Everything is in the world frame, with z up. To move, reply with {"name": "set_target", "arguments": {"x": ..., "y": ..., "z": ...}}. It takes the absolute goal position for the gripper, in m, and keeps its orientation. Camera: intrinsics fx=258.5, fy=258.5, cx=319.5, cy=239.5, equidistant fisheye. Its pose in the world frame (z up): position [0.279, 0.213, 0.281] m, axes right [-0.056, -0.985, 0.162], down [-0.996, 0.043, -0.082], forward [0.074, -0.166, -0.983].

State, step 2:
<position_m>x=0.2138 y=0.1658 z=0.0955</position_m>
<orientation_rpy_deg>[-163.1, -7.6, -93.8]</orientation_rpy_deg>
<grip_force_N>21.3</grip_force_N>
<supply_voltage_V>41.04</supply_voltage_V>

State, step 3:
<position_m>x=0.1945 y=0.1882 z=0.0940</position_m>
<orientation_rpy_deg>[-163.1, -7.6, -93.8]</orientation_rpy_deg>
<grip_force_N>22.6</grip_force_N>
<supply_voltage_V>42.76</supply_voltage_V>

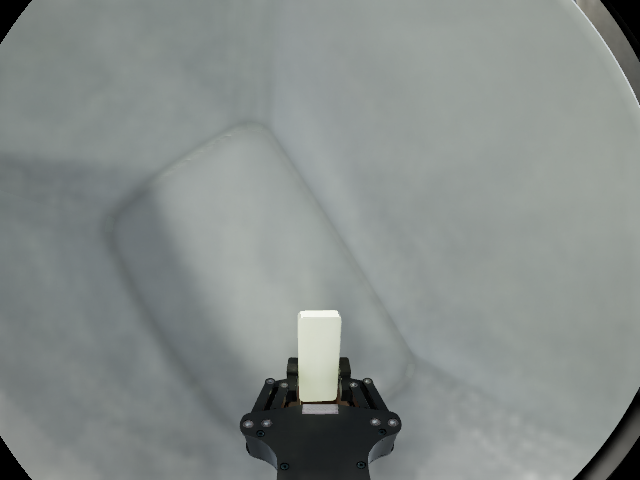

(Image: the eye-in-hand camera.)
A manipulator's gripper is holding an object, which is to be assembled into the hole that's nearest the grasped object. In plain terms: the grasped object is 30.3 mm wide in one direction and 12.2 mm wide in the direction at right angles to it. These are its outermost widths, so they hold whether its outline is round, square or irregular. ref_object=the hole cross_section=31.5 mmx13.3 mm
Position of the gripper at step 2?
x=0.2138 y=0.1658 z=0.0955

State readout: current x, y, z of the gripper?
x=0.1945 y=0.1882 z=0.0940

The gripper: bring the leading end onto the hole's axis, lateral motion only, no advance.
{"name": "set_target", "arguments": {"x": 0.1934, "y": 0.1870, "z": 0.0969}}

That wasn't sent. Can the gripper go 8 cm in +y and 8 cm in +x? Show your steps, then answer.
Now at x=0.1945 y=0.1882 z=0.0940
Move by x=0.0800 y=0.0800 z=0.0000
x: 0.1945 + 0.0800 = 0.2745
y: 0.1882 + 0.0800 = 0.2682
z: 0.0940 + 0.0000 = 0.0940
So: {"name": "set_target", "arguments": {"x": 0.2745, "y": 0.2682, "z": 0.0940}}
